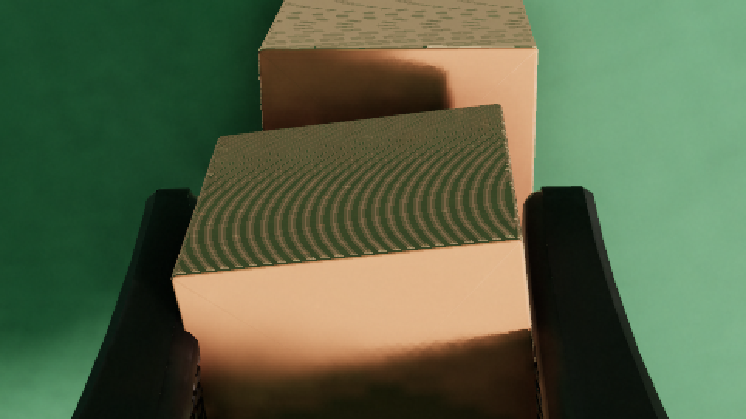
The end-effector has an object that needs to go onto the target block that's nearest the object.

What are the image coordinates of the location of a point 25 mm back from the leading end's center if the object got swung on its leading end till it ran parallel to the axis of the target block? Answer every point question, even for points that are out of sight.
(365,345)

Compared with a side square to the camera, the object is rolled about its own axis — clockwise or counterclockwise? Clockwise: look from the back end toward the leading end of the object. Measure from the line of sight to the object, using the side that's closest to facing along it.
counterclockwise

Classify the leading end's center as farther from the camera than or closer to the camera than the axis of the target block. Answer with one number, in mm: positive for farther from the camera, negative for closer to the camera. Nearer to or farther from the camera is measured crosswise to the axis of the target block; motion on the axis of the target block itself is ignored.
6

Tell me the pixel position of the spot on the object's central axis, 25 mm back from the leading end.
(369,368)

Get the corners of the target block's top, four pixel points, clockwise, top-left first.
(255,48), (539,46), (531,293), (269,292)

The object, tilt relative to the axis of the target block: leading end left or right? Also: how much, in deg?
left, 1.3 degrees

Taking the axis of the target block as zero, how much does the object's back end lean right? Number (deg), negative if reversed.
1.3

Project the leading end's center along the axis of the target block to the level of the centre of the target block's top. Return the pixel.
(379,222)

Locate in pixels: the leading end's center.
(377,238)

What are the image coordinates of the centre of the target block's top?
(398,175)

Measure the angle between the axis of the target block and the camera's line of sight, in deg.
20.9 degrees

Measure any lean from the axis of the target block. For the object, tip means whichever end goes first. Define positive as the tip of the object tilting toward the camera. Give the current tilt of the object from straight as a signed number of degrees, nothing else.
5.6

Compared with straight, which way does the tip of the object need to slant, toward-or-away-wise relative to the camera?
Away from the camera

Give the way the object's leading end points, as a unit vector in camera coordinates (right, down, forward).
[0.04, -0.47, 0.88]

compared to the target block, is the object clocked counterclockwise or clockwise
counterclockwise

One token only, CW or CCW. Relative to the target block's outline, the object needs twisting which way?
CW
